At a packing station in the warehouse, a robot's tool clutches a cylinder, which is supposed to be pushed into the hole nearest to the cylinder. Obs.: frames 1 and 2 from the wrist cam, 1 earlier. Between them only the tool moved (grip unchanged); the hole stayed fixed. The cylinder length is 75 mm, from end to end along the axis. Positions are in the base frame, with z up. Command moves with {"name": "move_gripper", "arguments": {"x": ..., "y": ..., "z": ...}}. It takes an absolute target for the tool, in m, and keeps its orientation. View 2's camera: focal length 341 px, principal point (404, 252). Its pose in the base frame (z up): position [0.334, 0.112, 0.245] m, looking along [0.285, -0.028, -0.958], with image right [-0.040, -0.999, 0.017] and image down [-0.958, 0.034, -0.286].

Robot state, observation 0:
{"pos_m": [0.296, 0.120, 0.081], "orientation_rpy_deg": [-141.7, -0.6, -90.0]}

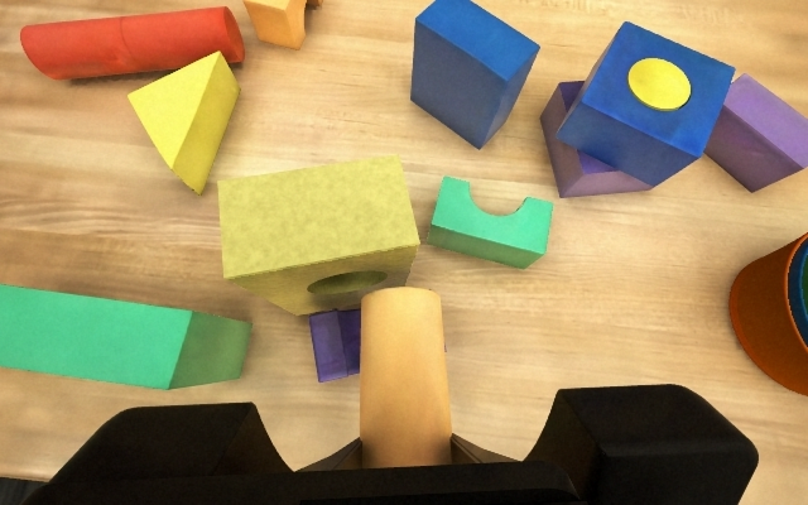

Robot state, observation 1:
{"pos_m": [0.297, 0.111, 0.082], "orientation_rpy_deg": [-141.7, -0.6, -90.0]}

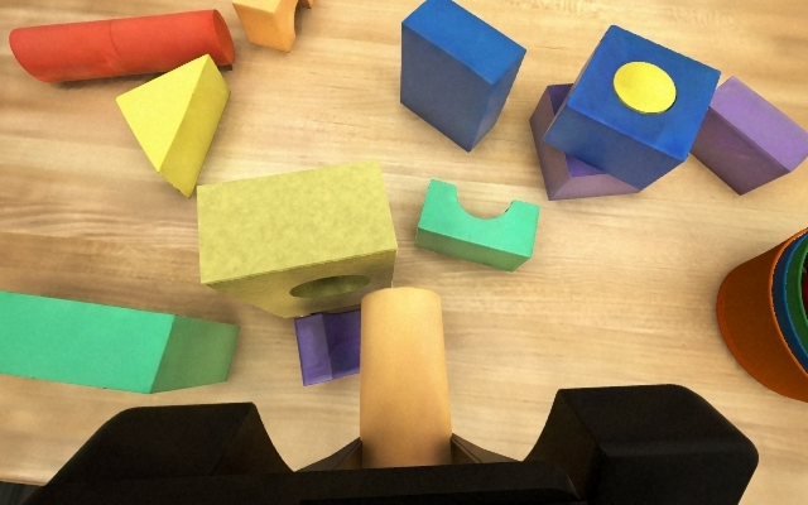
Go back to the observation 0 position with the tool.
{"name": "move_gripper", "arguments": {"x": 0.296, "y": 0.120, "z": 0.081}}

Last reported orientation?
[-141.7, -0.6, -90.0]
